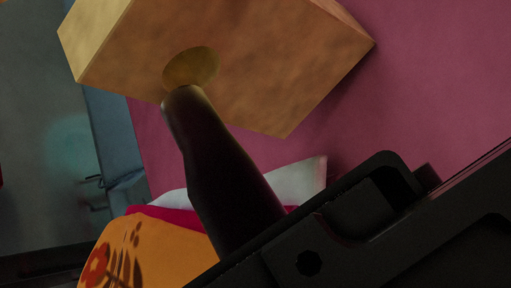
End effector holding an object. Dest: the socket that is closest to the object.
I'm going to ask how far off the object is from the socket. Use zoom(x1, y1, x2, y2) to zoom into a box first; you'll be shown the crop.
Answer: zoom(20, 10, 290, 280)
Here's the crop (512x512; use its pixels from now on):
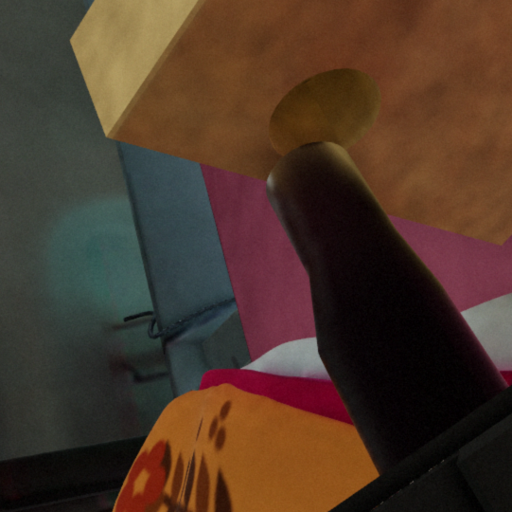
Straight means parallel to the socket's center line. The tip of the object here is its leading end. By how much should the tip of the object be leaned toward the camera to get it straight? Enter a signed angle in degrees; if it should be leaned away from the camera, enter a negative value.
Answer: 5°
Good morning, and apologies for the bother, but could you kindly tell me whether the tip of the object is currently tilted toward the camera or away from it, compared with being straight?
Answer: Away
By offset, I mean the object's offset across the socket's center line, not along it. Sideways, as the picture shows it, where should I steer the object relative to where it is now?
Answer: Further right
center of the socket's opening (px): (325, 116)
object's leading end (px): (308, 175)
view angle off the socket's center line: 47 degrees
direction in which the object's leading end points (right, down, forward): [-0.42, -0.68, 0.60]
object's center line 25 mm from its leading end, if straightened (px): (358, 271)
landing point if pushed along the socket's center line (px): (287, 136)
